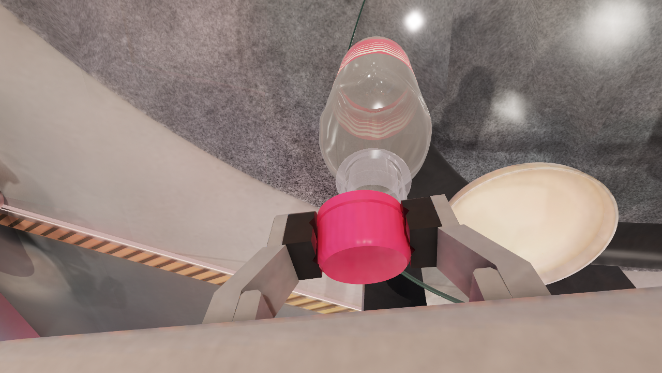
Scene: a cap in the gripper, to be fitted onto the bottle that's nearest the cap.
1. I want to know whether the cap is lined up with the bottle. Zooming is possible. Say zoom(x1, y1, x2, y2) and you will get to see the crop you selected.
zoom(300, 130, 450, 280)
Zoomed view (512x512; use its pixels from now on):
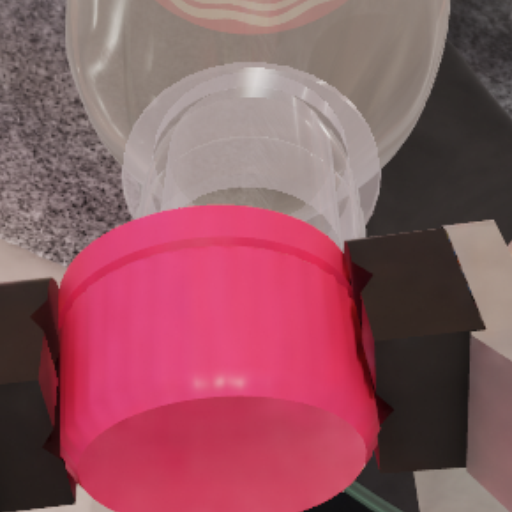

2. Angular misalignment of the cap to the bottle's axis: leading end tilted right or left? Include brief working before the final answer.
Leading end at (204, 299)
10 mm back along its center line: (212, 381)
If it were straight, that would be at (199, 364)
The difference has a component of 13.0 px right
At about 10.13 px/mm, that's 13.0 / 10.13 = 1.3 mm
Its tail end leans asin(1.3 / 10) = 7° that way, so its leading end points left
Answer: left

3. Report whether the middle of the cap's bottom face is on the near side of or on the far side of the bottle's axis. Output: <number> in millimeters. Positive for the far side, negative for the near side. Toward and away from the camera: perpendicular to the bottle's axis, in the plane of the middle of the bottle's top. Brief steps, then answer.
Leading end at (204, 299), bottle at (247, 264)
Gap along the axis ≈ 10.0 mm
Pushed straight on, it lands at (207, 242)
Its miss has a component of 20.7 px to the near side
Scale that way ≈ 6.94 px/mm
Offset = 20.7 / 6.94 = 3.0 mm
Answer: -3.0

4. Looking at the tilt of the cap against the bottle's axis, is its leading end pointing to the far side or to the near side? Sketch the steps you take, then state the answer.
Leading end at (204, 299)
10 mm back along its center line: (212, 381)
If it were straight, that would be at (199, 364)
The difference has a component of 19.1 px to the far side
At about 7.37 px/mm, that's 19.1 / 7.37 = 2.6 mm
Its tail end leans asin(2.6 / 10) = 15° that way, so its leading end points to the near side
Answer: near side
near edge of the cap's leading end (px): (211, 204)
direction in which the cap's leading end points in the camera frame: [-0.02, -0.76, 0.65]
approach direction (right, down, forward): [0.12, -0.56, 0.82]
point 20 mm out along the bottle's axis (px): (245, 389)
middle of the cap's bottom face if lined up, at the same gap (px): (246, 322)
